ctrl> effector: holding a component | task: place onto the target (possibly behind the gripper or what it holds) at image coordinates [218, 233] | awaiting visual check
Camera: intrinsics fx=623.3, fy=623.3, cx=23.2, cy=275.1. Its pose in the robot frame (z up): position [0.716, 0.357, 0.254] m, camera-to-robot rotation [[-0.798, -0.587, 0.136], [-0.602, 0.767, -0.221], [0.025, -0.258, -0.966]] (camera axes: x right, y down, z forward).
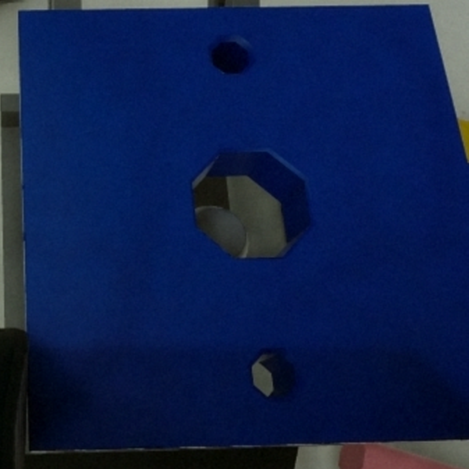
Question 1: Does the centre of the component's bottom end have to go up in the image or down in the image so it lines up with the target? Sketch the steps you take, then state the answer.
Bottom at (231, 225), target at (218, 233)
Gap along the axis ≈ 1.8 mm
Pushed straight on, it lands at (228, 227)
Its miss has a component of 6.0 px up in the image
Scale that way ≈ 4.45 px/mm
Offset = 6.0 / 4.45 = 1.3 mm
Final answer: Down
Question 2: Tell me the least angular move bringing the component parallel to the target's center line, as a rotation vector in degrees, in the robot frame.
[-1, -2, 0]
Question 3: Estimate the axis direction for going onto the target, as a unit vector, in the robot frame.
[0.00, 0.00, -1.00]
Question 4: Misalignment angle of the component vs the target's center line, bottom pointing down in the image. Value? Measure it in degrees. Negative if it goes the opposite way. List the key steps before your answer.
Bottom at (231, 225)
10 mm back along its center line: (248, 206)
If it were straight, that would be at (248, 208)
The difference has a component of 1.2 px up in the image
At about 4.82 px/mm, that's 1.2 / 4.82 = 0.2 mm
Its rear end leans asin(0.2 / 10) = 1° that way, so its bottom points down in the image
Final answer: 1
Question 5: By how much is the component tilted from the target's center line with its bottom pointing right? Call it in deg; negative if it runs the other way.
1
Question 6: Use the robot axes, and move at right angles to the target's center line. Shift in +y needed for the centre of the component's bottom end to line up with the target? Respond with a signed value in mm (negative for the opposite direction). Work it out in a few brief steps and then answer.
Move right ≈ -2.3 mm, along [-0.80, -0.60, 0.00]
Move down in the image ≈ 1.3 mm, along [-0.60, 0.80, 0.00]
y: -2.3 × -0.6 + 1.3 × 0.8 = 2.4 mm
Final answer: 2.4
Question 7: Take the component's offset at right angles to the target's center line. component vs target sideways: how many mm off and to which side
2.3 mm, right
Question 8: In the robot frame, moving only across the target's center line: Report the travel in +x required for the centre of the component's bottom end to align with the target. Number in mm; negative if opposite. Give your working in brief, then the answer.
Move right ≈ -2.3 mm, along [-0.80, -0.60, 0.00]
Move down in the image ≈ 1.3 mm, along [-0.60, 0.80, 0.00]
x: -2.3 × -0.8 + 1.3 × -0.6 = 1.1 mm
Final answer: 1.1
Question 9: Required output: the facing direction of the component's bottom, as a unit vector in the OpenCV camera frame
[-0.01, 0.28, 0.96]
